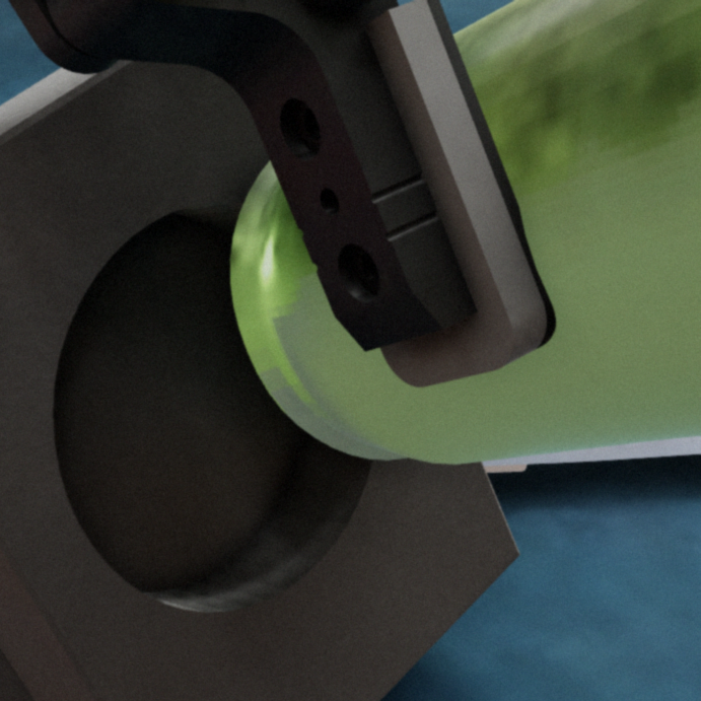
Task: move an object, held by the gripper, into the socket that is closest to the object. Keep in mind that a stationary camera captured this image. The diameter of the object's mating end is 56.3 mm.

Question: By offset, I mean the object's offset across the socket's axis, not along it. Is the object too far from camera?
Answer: Yes

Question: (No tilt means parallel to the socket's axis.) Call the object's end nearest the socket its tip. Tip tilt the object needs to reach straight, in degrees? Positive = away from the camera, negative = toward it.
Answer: -8.0°

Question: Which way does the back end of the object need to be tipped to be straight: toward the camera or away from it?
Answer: The back end needs to be tipped away from the camera.

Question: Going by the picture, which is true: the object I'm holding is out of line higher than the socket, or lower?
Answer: higher

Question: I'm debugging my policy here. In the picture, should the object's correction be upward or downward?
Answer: Downward

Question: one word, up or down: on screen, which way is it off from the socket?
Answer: up

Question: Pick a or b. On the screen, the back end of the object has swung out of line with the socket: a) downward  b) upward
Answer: b

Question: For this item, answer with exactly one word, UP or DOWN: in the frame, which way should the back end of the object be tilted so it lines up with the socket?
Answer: DOWN

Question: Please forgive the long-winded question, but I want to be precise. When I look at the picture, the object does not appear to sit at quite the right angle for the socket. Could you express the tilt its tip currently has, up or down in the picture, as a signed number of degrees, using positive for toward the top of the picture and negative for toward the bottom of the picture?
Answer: -8.6°
